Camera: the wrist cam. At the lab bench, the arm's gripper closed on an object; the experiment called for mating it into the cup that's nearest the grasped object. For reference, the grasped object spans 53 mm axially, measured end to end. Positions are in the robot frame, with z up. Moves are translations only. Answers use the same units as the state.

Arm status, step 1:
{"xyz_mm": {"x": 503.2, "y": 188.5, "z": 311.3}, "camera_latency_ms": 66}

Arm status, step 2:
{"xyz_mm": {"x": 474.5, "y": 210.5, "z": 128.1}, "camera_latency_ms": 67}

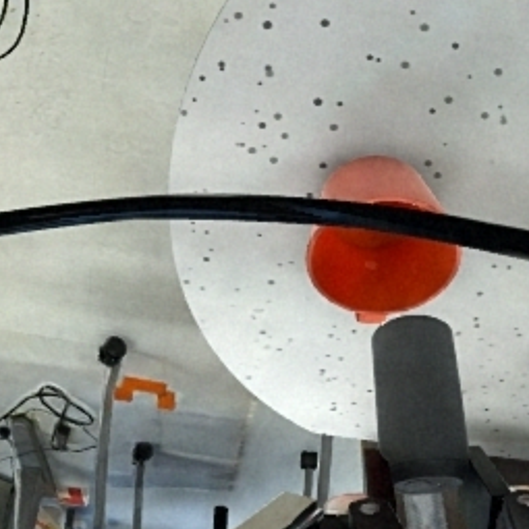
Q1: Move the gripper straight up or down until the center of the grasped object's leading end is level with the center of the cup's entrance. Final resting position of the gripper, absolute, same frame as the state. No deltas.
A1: {"x": 474.5, "y": 210.5, "z": 99.2}
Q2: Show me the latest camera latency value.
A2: 67 ms
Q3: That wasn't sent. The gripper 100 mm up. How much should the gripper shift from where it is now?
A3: {"x": 0.0, "y": 0.0, "z": 100.0}
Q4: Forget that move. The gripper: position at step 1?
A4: {"x": 503.2, "y": 188.5, "z": 311.3}
